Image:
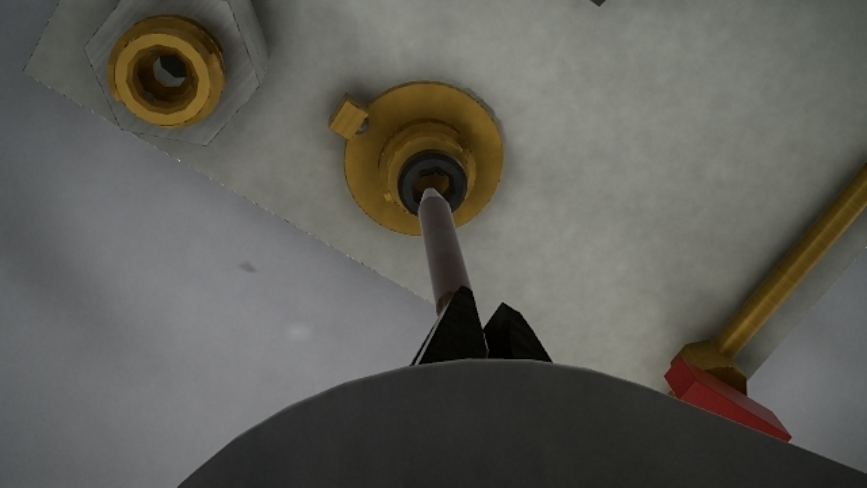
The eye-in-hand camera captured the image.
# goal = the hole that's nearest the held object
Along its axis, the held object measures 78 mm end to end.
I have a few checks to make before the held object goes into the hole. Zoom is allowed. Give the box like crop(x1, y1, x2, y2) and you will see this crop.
crop(350, 130, 490, 270)
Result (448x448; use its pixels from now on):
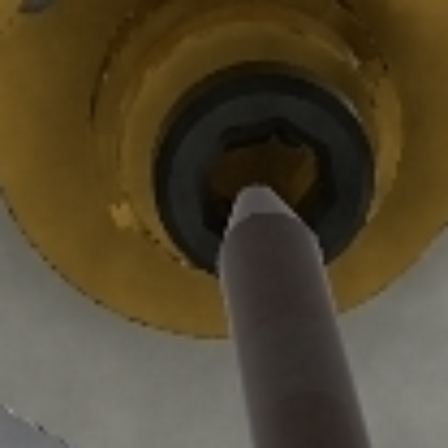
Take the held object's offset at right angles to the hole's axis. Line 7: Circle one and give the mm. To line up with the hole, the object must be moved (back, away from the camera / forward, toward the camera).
Back, away from the camera, 1.2 mm
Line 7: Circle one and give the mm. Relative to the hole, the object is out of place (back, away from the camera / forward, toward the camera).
Forward, toward the camera, 1.2 mm
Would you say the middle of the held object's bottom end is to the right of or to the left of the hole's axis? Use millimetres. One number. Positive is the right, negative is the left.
-1.0
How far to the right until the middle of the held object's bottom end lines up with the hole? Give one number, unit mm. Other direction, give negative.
1.0
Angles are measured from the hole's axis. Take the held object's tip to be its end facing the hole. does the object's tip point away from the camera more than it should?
no
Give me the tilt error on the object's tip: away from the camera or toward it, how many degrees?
Toward the camera, 2°
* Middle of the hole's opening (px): [265, 186]
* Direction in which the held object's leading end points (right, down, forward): [-0.09, -0.43, 0.90]
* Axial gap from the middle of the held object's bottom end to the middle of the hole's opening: 6.5 mm
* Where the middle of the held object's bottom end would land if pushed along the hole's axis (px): [249, 176]
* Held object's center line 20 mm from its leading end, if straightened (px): [281, 301]
